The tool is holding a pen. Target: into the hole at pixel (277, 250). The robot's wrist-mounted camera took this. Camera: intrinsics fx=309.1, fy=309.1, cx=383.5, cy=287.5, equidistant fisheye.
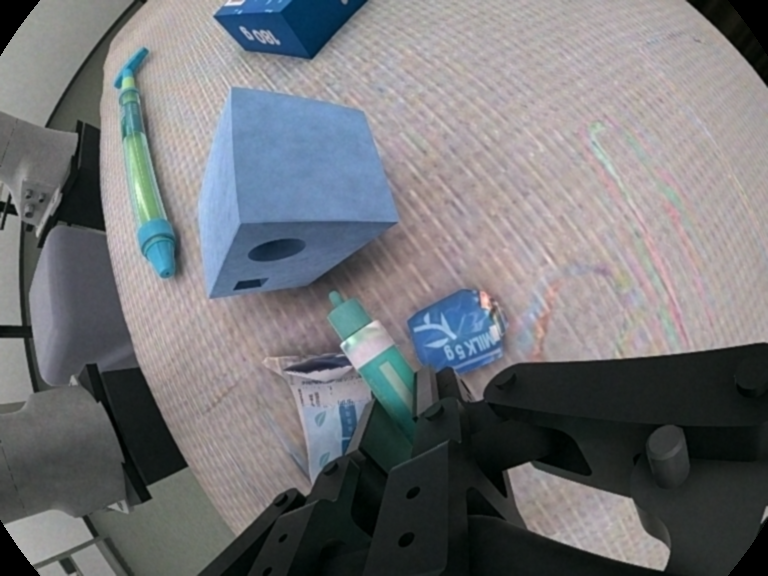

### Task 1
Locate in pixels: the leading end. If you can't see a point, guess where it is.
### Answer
[331, 291]
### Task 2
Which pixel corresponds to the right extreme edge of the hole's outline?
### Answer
[306, 244]
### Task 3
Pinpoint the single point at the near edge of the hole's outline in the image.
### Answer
[272, 240]
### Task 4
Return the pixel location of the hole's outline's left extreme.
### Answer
[248, 257]
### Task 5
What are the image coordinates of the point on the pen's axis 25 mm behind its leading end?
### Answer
[368, 345]
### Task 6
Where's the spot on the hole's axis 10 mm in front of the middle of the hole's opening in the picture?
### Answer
[282, 276]
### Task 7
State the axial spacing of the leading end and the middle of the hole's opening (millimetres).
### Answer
18.0 mm
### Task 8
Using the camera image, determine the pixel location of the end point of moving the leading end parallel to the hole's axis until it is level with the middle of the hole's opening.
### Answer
[320, 248]
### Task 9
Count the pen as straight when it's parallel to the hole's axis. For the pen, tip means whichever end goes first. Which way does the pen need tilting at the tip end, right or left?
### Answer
Right
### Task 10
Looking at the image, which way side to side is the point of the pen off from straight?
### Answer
Left
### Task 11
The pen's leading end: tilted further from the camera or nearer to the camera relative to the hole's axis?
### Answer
further
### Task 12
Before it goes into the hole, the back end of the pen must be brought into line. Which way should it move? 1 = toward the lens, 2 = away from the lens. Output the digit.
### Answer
2
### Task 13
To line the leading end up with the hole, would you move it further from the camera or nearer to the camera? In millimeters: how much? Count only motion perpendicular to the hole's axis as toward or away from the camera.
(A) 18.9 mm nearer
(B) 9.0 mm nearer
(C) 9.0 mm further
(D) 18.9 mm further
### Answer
B
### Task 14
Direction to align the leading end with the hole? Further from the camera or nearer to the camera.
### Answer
nearer
